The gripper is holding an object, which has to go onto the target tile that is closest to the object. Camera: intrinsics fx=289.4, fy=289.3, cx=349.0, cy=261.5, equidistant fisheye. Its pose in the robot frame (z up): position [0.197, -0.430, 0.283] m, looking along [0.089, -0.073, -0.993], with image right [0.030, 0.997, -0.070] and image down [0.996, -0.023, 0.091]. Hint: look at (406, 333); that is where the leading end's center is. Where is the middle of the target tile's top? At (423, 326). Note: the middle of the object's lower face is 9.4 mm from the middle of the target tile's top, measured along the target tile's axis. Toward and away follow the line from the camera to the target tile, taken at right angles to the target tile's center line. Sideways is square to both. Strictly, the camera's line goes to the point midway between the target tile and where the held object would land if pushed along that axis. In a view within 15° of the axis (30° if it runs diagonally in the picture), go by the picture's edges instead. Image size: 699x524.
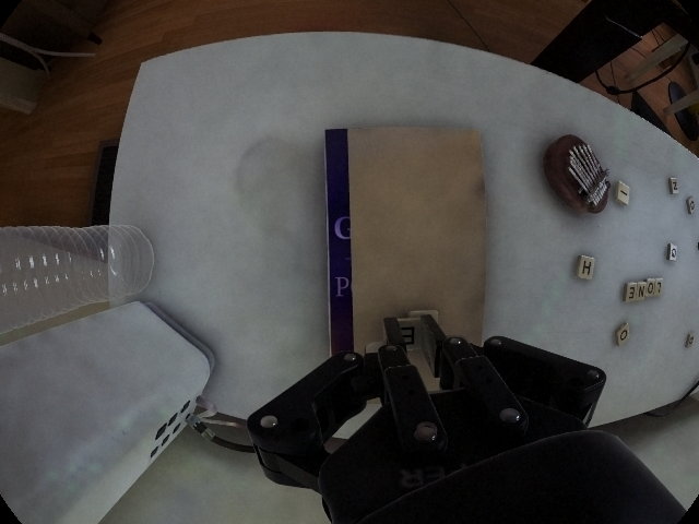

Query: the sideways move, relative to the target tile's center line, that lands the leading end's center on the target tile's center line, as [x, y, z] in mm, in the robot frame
[-0.8, 12.4, 0.0]

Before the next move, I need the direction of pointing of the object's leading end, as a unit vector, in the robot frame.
[0.01, -0.06, -1.00]

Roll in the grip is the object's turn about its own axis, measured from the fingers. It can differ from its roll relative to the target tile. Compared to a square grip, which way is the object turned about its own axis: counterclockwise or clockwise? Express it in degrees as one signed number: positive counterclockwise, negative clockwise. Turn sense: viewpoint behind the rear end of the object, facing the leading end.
-1.6

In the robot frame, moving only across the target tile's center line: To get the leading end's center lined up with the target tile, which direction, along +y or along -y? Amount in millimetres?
12.4 mm +y

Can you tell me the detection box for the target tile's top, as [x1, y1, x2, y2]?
[408, 311, 438, 341]

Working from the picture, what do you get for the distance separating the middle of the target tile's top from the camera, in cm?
18.9 cm

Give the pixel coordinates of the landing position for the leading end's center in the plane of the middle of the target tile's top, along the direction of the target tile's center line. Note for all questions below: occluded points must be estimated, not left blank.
(404, 328)
